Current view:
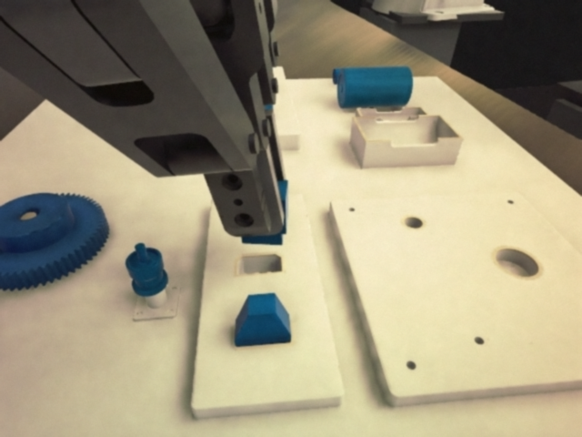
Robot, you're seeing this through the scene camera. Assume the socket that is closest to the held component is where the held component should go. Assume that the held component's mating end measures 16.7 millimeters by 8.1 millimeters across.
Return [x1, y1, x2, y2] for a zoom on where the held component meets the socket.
[210, 200, 310, 300]
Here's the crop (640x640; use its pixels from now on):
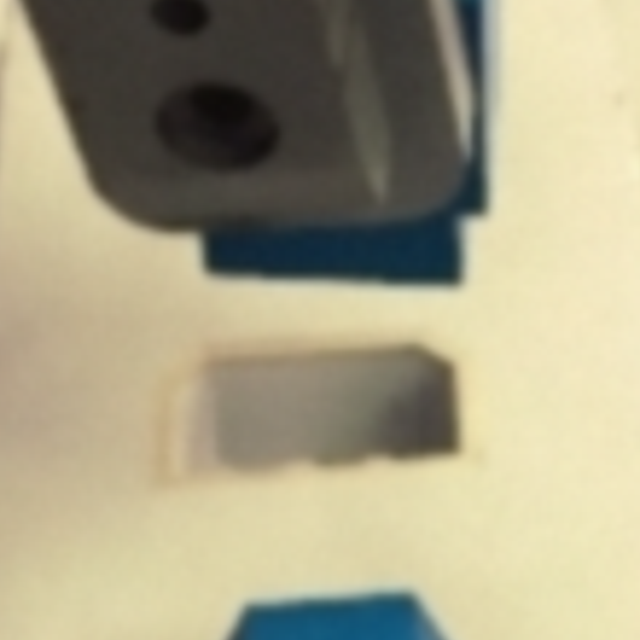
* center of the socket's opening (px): (314, 405)
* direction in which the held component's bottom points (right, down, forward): [0.01, 0.73, 0.68]
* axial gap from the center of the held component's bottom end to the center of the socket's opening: 17.3 mm
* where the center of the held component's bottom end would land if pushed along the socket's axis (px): (348, 422)
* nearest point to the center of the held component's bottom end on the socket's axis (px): (304, 221)
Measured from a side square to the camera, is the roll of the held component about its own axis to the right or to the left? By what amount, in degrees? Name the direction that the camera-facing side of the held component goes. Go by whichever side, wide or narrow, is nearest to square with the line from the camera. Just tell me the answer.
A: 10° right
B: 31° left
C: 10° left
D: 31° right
C
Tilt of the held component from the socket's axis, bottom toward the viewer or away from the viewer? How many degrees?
4° away
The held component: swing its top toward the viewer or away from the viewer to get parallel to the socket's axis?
away
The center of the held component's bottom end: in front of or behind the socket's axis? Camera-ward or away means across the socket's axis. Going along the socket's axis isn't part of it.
in front
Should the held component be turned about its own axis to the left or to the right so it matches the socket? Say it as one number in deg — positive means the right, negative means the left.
10
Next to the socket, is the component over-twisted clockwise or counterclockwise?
clockwise
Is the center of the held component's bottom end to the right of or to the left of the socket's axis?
right
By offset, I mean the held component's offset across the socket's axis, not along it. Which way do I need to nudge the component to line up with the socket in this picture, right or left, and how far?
Left, 2.3 mm
